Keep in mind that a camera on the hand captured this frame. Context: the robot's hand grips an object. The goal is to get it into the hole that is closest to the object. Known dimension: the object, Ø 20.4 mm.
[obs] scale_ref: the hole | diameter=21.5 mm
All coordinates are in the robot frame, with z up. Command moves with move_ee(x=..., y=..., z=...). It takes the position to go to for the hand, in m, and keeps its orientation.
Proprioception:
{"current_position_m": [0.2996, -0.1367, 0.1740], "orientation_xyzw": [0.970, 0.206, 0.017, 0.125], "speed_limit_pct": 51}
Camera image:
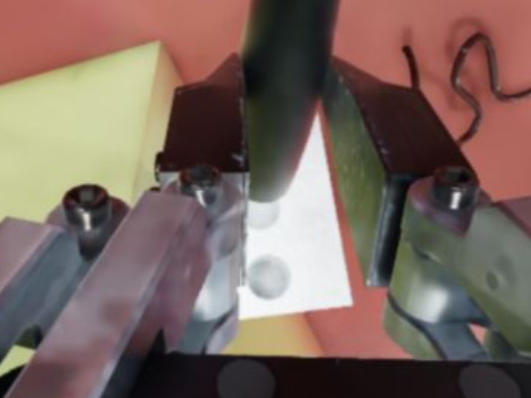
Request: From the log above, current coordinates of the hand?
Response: [0.2996, -0.1367, 0.1740]
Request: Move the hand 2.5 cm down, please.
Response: move_ee(x=0.2996, y=-0.1367, z=0.1490)
